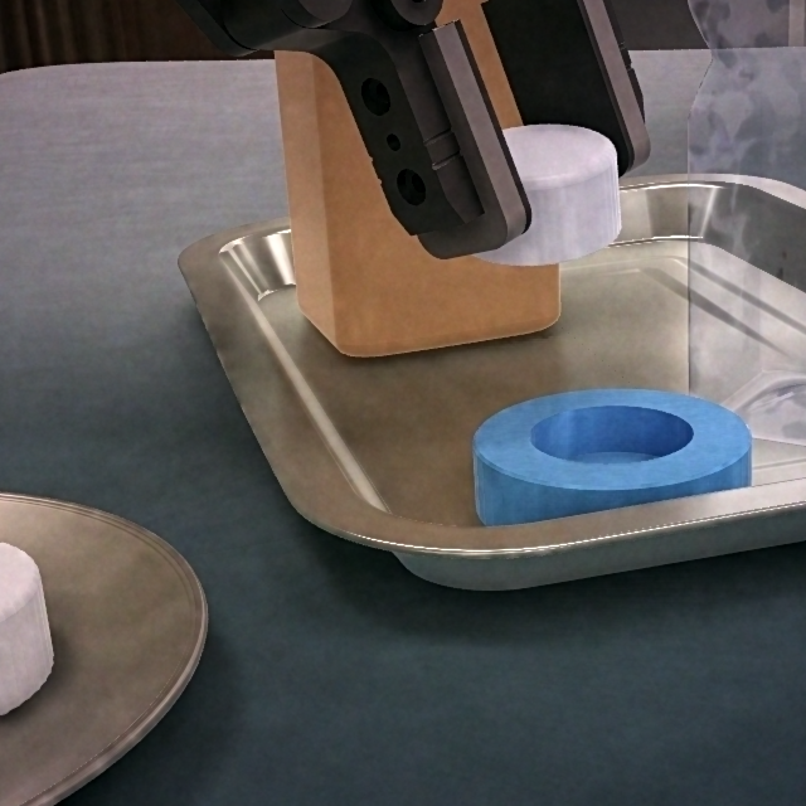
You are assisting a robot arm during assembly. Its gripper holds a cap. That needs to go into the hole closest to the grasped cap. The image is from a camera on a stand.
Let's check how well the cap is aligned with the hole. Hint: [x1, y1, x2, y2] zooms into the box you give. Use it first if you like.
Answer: [366, 120, 806, 560]
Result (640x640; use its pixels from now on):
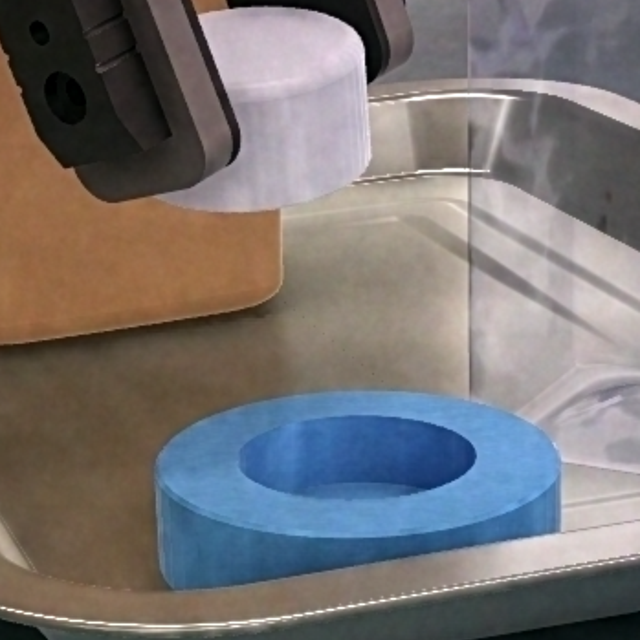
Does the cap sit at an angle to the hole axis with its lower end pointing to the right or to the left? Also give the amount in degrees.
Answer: 2° right
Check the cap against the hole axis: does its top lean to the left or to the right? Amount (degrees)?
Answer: 2° left
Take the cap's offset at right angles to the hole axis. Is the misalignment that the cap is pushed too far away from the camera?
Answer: Yes
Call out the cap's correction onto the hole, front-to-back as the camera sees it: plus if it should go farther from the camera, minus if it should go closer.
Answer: -4 mm
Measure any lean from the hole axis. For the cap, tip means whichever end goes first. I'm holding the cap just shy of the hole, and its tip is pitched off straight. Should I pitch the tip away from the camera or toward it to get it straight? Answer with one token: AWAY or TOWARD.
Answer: TOWARD
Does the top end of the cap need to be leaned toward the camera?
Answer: No
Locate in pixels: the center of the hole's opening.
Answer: (355, 455)
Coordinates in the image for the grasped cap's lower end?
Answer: (252, 164)
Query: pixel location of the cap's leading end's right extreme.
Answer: (371, 156)
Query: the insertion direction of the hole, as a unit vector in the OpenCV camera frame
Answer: [0.06, 0.94, 0.33]
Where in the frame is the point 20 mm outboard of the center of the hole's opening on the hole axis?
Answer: (352, 306)
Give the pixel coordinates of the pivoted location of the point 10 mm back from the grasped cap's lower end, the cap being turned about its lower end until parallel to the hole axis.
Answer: (249, 85)
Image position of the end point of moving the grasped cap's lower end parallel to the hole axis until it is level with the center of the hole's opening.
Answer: (263, 447)
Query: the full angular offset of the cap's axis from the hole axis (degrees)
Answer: 10
